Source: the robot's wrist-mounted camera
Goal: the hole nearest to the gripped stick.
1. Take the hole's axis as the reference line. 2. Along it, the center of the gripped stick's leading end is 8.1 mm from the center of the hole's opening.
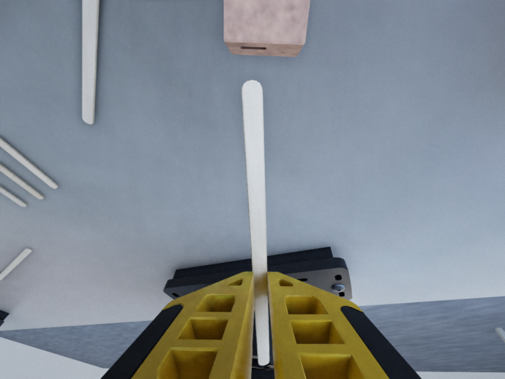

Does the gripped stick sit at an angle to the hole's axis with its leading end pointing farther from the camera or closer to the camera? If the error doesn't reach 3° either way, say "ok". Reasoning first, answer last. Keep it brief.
If it were straight, the gripped stick would be seen about 83° from end-on
It's seen about 83° from end-on
Its rear end leans 83 - 83 = 0°
Final answer: ok
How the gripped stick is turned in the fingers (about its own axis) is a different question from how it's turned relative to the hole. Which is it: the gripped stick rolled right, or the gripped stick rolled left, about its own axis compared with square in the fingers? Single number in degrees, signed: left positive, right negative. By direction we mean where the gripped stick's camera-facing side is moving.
-10
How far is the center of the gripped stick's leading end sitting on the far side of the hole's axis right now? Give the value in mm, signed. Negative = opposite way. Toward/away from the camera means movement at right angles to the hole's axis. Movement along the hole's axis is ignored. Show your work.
Leading end at [251, 80], hole at [253, 48]
Gap along the axis ≈ 8.1 mm
Pushed straight in, it lands at [252, 47]
Its miss has a component of 0.4 px closer to the camera
Scale that way ≈ 1.03 px/mm
Offset = 0.4 / 1.03 = 0.4 mm
Final answer: -0.4
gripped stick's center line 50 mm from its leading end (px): [257, 224]
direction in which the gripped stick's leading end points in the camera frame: [-0.05, -0.93, -0.37]
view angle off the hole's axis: 76°
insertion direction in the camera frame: [0.05, -0.93, -0.37]
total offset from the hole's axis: 0.4 mm
